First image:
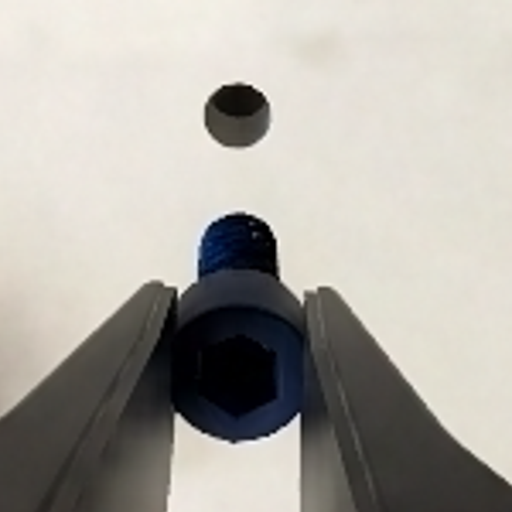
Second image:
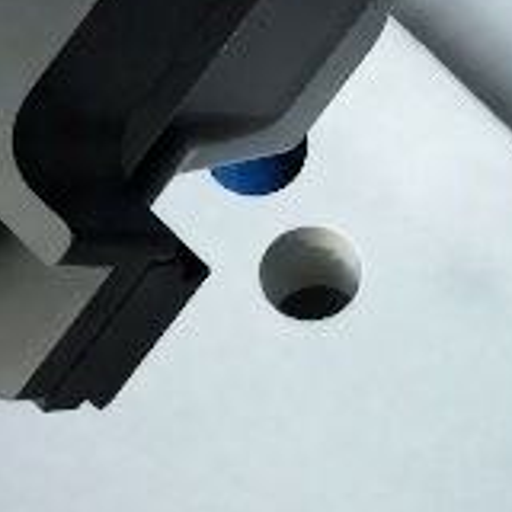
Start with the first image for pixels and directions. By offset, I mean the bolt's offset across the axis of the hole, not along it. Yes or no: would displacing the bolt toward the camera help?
Yes
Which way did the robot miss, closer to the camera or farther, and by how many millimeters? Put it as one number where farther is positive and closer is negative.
+4 mm
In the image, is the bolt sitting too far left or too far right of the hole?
Right
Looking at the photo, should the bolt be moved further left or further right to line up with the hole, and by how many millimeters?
Further left, 1 mm
